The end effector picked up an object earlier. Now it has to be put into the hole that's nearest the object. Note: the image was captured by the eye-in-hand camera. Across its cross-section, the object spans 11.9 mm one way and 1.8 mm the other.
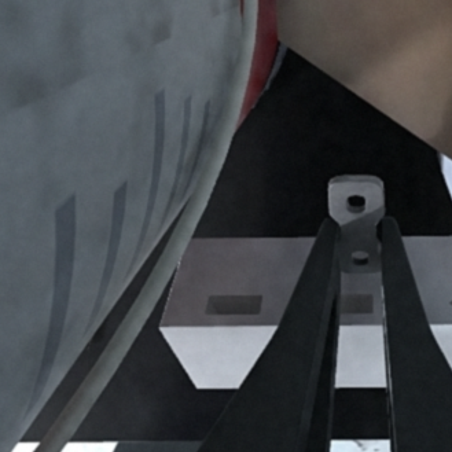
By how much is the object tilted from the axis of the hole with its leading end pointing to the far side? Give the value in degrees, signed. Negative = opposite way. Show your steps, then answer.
If it were straight, the object would be seen about 29° from end-on
It's seen about 27° from end-on
Its rear end leans 29 - 27 = 2° to the near side, so its leading end points to the far side
=> 2
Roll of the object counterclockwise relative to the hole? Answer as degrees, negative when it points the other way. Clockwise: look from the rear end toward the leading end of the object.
-1
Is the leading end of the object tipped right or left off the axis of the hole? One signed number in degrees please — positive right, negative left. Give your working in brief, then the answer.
Leading end at [361, 271]
30 mm back along its center line: [356, 203]
If it were straight, that would be at [358, 198]
The difference has a component of 2.3 px left
At about 4.68 px/mm, that's 2.3 / 4.68 = 0.5 mm
Its rear end leans asin(0.5 / 30) = 1° that way, so its leading end points right
=> 1
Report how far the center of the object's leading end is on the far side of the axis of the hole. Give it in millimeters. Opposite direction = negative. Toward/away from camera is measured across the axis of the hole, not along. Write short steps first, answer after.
Leading end at [361, 271], hole at [345, 304]
Gap along the axis ≈ 23.2 mm
Pushed straight in, it lands at [362, 313]
Its miss has a component of 10.8 px to the near side
Scale that way ≈ 3.47 px/mm
Offset = 10.8 / 3.47 = 3.1 mm
=> -3.1
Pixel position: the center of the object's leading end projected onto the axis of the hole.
[342, 261]
